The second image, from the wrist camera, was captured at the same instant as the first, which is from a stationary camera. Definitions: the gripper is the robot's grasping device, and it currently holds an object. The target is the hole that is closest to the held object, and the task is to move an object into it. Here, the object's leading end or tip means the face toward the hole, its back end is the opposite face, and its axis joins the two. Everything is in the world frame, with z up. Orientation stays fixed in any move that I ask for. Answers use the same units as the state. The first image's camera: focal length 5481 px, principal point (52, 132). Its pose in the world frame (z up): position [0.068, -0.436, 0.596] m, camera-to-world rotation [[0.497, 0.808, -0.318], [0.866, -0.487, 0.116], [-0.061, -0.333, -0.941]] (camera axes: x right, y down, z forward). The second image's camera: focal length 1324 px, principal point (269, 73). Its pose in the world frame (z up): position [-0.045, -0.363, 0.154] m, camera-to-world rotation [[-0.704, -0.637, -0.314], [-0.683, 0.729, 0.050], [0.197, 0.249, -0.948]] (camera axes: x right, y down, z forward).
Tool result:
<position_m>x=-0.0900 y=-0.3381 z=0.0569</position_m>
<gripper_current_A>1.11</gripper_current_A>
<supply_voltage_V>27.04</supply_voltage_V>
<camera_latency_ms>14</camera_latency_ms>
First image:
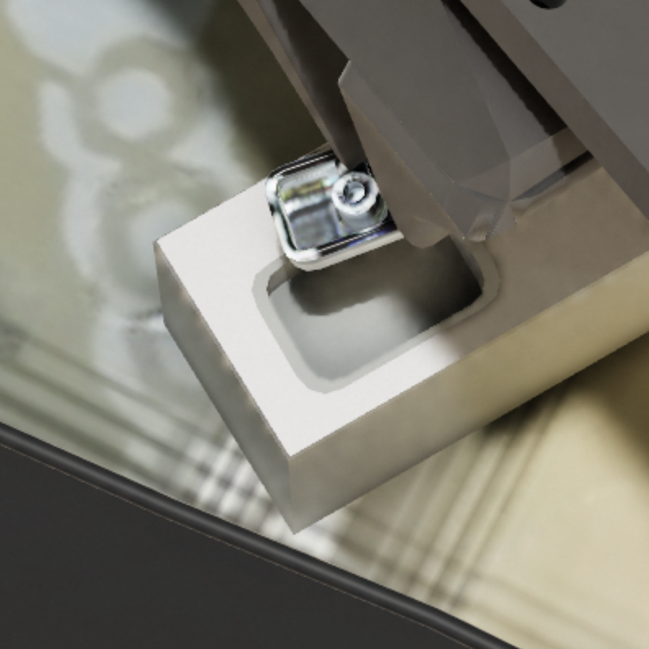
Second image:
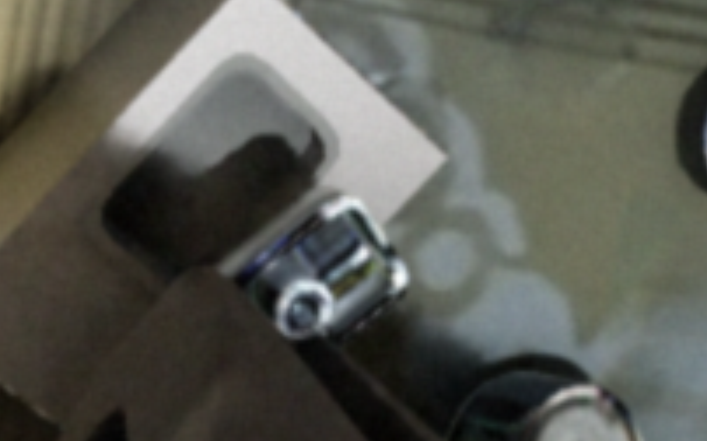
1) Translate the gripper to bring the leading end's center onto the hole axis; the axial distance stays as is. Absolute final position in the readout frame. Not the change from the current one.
x=-0.0882 y=-0.3385 z=0.0569
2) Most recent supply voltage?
27.04 V
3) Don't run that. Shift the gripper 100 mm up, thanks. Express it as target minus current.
x=0.0000 y=0.0000 z=0.1000
